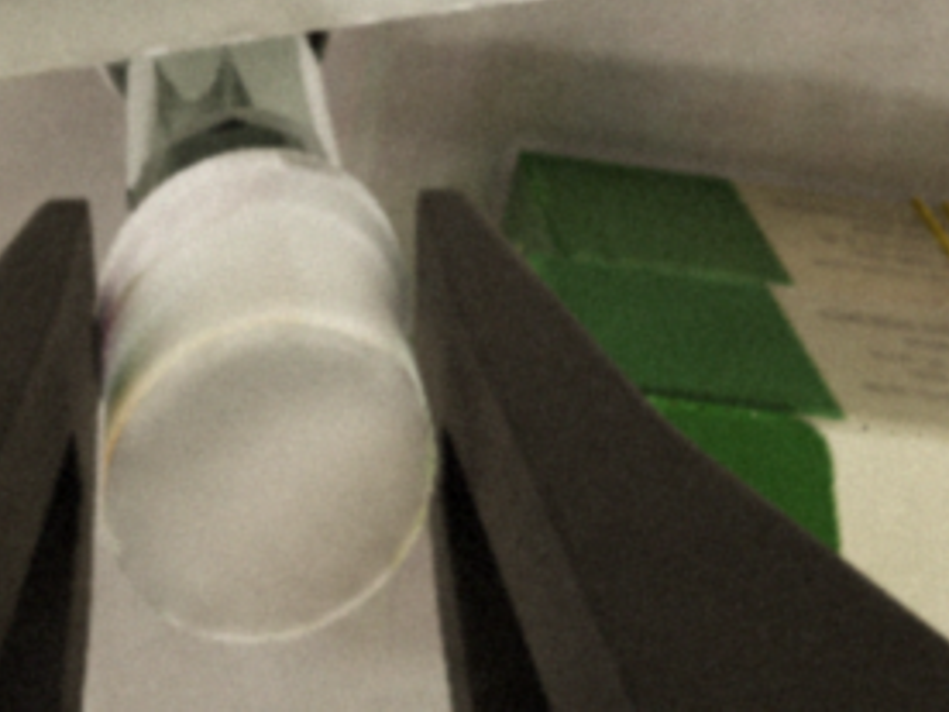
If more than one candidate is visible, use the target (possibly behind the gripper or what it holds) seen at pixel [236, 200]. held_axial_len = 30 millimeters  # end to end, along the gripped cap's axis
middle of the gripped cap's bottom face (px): (247,291)
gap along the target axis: 15.0 mm
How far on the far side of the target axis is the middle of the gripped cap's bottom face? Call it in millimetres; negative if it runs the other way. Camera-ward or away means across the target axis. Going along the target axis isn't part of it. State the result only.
-2.0
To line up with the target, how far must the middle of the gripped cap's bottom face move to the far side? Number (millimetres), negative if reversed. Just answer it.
2.0
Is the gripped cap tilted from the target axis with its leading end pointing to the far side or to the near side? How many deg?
far side, 15°
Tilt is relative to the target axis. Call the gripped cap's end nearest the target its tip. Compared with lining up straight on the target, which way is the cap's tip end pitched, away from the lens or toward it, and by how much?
Away from the lens, 15°
